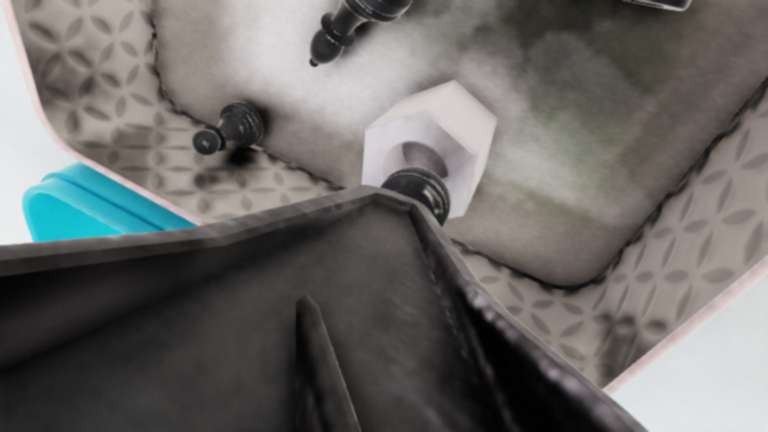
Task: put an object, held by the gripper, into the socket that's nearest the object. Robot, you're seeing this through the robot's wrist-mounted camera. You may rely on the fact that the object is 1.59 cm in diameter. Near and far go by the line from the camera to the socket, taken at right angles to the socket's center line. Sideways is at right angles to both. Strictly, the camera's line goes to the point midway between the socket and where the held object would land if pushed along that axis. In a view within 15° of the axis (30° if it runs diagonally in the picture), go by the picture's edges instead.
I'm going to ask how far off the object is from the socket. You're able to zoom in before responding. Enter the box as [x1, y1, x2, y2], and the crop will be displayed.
[330, 80, 530, 280]
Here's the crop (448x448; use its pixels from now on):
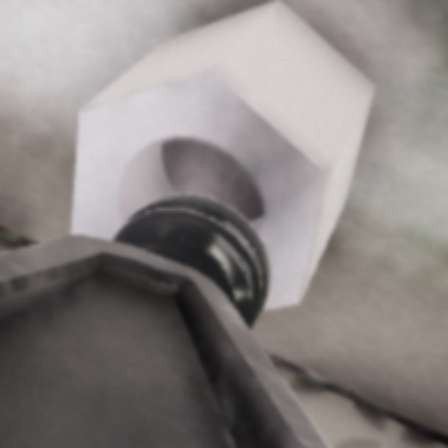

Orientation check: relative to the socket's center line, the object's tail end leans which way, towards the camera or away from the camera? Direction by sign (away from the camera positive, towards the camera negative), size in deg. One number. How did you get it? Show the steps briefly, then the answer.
If it were straight, the object would be seen about 34° from end-on
It's seen about 34° from end-on
Its tail end leans 34 - 34 = 0°
Final answer: 0

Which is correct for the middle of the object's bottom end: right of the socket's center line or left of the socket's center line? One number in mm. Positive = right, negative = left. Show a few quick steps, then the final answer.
Leading end at [194, 264], socket at [189, 209]
Gap along the axis ≈ 11.1 mm
Pushed straight in, it lands at [226, 217]
Its miss has a component of 34.7 px right
Scale that way ≈ 9.17 px/mm
Offset = 34.7 / 9.17 = 3.8 mm
Final answer: 3.8

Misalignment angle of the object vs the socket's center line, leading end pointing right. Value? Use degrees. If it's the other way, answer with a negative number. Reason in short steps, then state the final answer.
Leading end at [194, 264]
10 mm back along its center line: [159, 316]
If it were straight, that would be at [160, 316]
The difference has a component of 0.4 px left
At about 11.06 px/mm, that's 0.4 / 11.06 = 0.0 mm
Its tail end leans asin(0.0 / 10) = 0° that way
Final answer: 0
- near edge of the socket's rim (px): [229, 152]
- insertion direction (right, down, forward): [0.37, -0.50, 0.78]
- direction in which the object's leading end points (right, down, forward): [0.38, -0.50, 0.78]
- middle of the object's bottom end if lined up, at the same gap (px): [154, 255]
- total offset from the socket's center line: 4.2 mm
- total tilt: 0°
